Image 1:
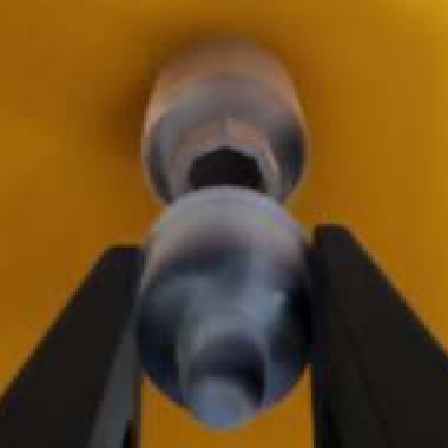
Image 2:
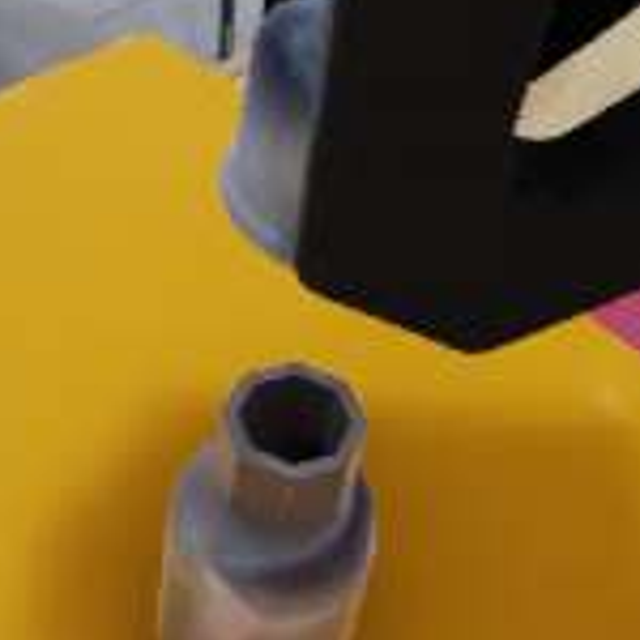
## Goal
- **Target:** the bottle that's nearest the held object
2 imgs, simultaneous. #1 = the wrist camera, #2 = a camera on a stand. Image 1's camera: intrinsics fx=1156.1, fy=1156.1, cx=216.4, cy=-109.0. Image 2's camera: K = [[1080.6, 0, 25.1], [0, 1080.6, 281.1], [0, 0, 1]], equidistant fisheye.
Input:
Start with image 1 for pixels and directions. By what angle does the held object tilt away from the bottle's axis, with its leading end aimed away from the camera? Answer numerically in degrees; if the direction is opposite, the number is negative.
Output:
-5
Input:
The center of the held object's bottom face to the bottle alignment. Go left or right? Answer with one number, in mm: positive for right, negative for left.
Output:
0
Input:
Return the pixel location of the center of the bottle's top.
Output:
(225, 187)
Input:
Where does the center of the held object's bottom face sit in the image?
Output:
(228, 269)
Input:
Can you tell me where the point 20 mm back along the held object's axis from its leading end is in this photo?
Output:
(225, 386)
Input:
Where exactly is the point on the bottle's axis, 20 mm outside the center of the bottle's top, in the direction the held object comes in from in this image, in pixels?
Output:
(223, 251)
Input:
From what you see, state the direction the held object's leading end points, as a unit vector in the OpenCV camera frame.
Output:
[0.02, -0.13, 0.99]
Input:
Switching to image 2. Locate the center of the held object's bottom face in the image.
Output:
(337, 201)
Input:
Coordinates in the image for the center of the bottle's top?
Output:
(294, 417)
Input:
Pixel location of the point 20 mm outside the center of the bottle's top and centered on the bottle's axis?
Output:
(326, 244)
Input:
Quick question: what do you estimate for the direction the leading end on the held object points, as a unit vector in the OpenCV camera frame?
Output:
[-0.01, 0.70, 0.72]
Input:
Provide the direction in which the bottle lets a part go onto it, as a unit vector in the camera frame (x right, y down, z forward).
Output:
[0.06, 0.71, 0.70]
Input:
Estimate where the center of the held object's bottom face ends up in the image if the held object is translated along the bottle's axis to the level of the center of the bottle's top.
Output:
(298, 414)
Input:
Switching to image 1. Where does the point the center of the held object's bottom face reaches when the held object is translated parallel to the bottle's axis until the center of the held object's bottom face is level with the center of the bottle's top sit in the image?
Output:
(228, 191)
